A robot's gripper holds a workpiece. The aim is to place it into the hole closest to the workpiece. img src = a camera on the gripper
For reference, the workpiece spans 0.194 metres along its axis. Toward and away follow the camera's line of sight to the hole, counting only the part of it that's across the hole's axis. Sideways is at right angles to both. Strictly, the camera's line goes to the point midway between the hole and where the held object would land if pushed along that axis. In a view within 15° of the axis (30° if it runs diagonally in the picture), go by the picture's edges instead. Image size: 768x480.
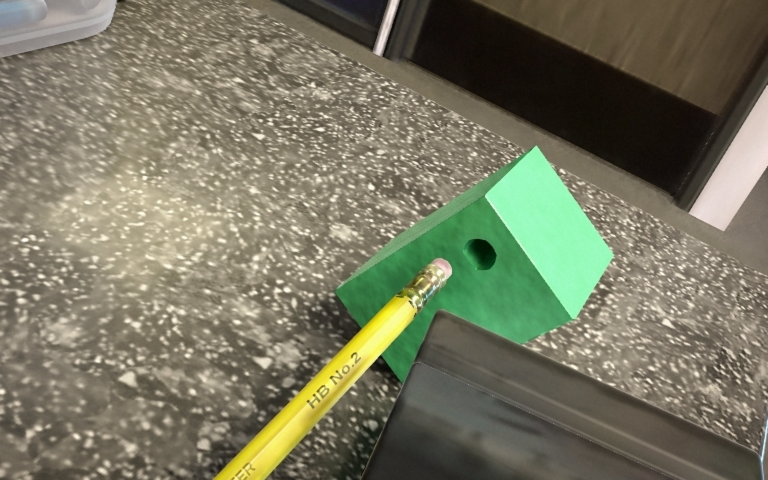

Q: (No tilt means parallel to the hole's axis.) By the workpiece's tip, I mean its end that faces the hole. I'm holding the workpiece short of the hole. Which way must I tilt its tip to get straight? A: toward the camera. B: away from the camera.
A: B
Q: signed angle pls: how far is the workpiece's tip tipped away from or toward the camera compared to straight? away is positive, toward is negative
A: -9.2°
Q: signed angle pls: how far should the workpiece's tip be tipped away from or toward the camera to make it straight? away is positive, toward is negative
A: +9.2°
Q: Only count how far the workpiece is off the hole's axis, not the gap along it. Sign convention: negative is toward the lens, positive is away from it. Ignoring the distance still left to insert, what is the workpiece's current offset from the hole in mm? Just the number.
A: 6.2
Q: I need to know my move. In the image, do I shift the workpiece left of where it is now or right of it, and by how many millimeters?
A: Right of it, 5.0 mm
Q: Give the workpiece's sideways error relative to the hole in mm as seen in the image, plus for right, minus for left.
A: -5.0 mm
